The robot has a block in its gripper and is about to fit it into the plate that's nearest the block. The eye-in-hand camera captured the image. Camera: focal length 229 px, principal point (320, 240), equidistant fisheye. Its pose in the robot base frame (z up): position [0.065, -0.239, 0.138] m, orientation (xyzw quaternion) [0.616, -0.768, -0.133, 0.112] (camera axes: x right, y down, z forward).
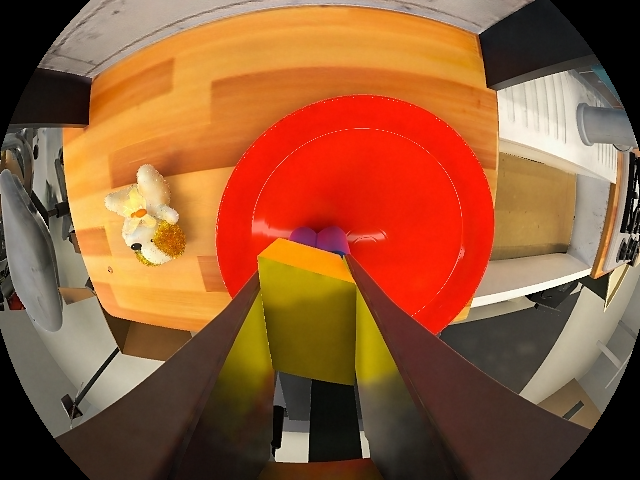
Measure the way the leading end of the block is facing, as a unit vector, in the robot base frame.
[-0.21, 0.07, -0.98]
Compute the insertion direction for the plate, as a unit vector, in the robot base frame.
[0.00, 0.00, -1.00]
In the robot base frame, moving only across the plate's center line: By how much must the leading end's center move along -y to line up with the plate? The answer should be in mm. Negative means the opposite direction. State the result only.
33
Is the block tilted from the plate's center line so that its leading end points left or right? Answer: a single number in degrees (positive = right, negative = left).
-4
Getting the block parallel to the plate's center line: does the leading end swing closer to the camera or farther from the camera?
closer
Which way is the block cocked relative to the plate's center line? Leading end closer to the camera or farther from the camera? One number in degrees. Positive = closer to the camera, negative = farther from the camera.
-12
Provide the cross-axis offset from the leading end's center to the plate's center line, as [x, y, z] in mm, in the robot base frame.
[-6.5, -32.6, 0.0]
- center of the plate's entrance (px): (370, 260)
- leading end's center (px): (311, 287)
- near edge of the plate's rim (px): (336, 100)
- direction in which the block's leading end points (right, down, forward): [-0.03, -0.13, 0.99]
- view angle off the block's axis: 20°
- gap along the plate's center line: 28 mm
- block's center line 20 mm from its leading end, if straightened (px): (310, 315)
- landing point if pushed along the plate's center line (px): (312, 262)
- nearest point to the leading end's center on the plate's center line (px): (382, 285)
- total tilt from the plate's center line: 13°
